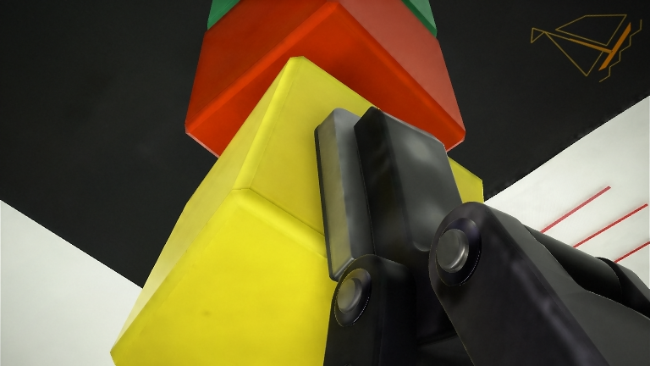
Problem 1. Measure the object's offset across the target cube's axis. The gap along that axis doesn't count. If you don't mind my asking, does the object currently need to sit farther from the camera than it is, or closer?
closer
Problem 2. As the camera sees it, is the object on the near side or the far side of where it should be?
the far side
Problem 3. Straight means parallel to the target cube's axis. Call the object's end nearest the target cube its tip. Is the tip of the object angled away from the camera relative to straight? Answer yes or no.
yes
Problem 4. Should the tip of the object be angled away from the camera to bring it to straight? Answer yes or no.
no
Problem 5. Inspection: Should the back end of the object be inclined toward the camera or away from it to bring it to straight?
The back end should be inclined 5° away from the camera.
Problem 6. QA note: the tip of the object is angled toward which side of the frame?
Right
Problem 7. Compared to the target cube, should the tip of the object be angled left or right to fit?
Left.
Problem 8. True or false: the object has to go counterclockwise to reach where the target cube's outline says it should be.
False.
